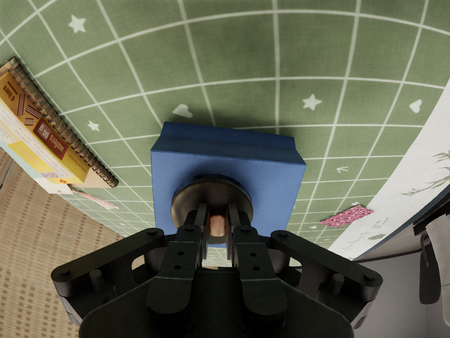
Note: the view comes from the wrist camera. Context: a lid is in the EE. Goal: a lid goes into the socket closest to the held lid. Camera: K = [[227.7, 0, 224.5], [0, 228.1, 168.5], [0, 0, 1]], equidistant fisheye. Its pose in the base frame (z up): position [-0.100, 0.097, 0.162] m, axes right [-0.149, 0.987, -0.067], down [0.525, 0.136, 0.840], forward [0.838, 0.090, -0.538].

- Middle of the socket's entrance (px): (211, 209)
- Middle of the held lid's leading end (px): (212, 204)
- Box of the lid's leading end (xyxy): [180, 176, 244, 228]
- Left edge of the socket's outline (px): (171, 206)
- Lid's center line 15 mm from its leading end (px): (211, 217)
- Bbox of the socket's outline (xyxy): [171, 173, 252, 237]
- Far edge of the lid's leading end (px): (211, 228)
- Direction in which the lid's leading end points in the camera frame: [-0.02, -0.48, 0.88]
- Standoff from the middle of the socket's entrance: 0.3 mm
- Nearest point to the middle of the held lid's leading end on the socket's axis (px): (211, 209)
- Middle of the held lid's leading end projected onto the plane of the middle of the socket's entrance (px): (212, 204)
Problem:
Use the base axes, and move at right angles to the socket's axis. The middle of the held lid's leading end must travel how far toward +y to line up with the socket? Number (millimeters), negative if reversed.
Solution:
0.2
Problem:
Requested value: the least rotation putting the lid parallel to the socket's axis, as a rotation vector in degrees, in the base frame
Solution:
[0, 0, 0]
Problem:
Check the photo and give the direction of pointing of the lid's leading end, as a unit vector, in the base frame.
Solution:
[0.49, -0.01, -0.87]
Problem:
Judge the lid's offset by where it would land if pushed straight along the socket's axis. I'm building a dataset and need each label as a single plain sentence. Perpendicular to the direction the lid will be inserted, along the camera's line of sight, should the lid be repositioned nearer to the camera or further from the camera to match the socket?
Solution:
It should be repositioned further from the camera.
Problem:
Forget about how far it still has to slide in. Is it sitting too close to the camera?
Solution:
Yes
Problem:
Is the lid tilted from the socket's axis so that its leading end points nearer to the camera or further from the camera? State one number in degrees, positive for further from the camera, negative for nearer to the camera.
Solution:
-0.2
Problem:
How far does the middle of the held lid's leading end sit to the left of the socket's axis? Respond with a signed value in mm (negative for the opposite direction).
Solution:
-0.2
